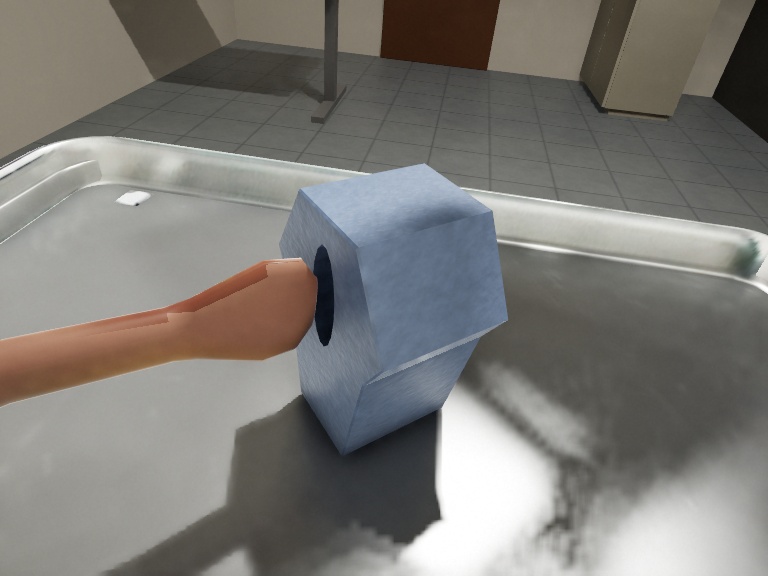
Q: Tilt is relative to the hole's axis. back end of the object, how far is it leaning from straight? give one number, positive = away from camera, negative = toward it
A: -3°

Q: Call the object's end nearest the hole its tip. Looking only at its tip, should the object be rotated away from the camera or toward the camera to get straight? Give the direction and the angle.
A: Toward the camera, 3°

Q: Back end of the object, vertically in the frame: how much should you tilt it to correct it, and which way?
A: 5°, down
